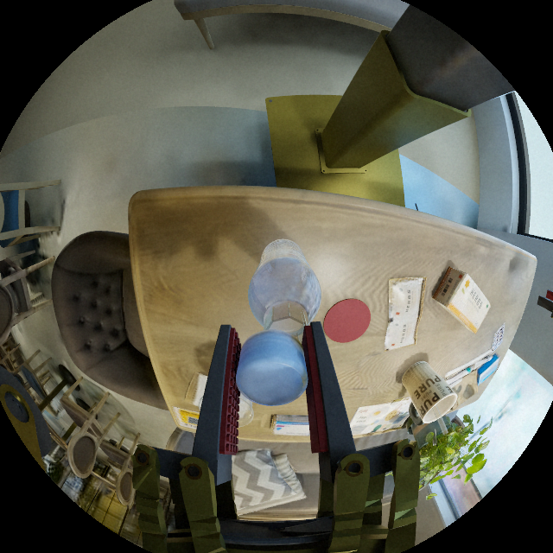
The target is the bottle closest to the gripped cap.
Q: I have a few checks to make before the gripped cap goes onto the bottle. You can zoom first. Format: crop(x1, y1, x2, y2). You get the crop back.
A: crop(210, 290, 340, 420)
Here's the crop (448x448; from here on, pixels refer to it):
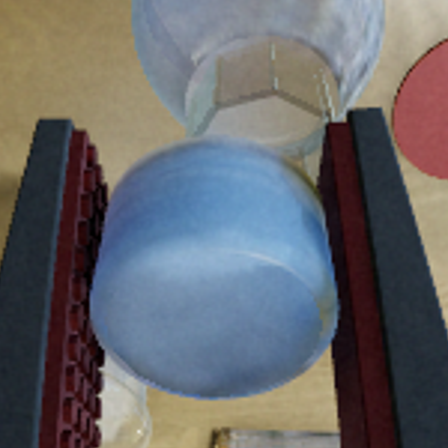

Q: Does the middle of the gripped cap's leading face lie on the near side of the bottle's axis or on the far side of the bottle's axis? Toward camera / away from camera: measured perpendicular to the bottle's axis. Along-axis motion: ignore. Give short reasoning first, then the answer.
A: Leading end at [215, 222], bottle at [264, 159]
Gap along the axis ≈ 14.4 mm
Pushed straight on, it lands at [218, 169]
Its miss has a component of 9.6 px to the far side
Scale that way ≈ 5.04 px/mm
Offset = 9.6 / 5.04 = 1.9 mm
Final answer: Far side

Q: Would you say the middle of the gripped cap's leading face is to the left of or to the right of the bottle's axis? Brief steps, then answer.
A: Leading end at [215, 222], bottle at [264, 159]
Gap along the axis ≈ 14.4 mm
Pushed straight on, it lands at [218, 169]
Its miss has a component of 46.8 px left
Scale that way ≈ 6.13 px/mm
Offset = 46.8 / 6.13 = 7.6 mm
Final answer: Left

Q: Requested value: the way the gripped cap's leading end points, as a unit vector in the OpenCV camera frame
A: [0.00, -0.28, 0.96]

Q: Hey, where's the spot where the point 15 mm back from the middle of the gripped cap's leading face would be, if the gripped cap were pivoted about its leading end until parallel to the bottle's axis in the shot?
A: [212, 291]

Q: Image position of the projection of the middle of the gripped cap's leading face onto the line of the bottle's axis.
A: [267, 212]
